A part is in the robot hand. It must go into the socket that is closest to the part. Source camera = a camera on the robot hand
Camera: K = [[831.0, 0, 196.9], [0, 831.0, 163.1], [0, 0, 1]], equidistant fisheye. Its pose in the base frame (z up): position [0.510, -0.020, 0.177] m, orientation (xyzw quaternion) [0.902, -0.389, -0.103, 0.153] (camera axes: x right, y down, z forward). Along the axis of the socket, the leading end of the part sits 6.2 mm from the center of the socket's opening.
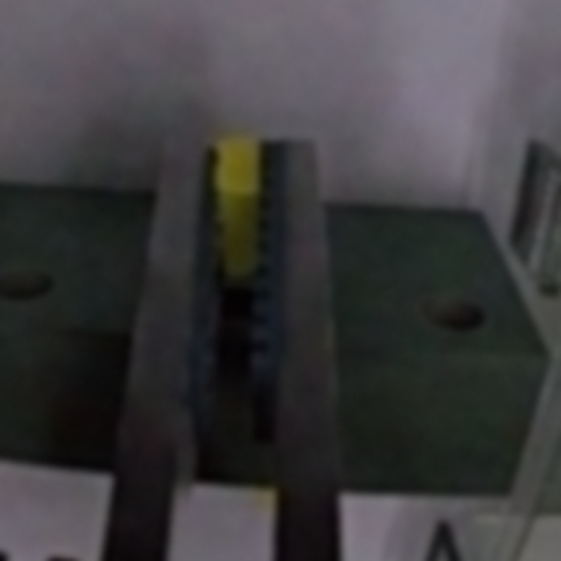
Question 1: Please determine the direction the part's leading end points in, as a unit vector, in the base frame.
[-0.69, -0.60, -0.40]

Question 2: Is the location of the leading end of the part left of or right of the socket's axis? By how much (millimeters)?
0.1 mm left

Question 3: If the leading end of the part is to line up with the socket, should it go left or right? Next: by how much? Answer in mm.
0.1 mm right

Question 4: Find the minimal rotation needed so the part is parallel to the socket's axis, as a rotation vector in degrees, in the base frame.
[-16, 18, 0]

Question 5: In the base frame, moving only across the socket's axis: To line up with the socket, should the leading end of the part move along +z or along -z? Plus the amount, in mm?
3.9 mm +z

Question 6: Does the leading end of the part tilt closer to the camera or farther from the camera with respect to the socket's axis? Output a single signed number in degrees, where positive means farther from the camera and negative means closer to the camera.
24

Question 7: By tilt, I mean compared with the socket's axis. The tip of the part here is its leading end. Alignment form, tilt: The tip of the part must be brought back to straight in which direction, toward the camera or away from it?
The tip must be brought back 24° toward the camera.

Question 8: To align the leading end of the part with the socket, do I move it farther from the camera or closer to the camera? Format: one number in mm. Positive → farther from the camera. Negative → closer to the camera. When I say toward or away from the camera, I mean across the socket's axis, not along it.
-3.9

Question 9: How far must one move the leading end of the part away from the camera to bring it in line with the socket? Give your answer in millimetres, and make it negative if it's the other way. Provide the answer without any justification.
-3.9

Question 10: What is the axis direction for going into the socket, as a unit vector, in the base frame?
[-0.75, -0.66, 0.00]

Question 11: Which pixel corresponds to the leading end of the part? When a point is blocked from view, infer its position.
[236, 260]

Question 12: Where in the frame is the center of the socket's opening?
[235, 302]

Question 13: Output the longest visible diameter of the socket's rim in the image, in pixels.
69

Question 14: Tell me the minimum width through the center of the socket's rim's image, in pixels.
35

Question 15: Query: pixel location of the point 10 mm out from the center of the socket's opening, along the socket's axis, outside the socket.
[238, 251]

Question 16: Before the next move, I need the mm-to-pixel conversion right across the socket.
5.7

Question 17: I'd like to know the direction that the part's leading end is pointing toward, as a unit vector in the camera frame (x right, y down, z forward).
[0.00, 0.71, 0.70]

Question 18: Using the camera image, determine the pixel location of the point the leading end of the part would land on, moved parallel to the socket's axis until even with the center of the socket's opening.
[235, 291]

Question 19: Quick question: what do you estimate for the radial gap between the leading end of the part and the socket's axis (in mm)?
3.9
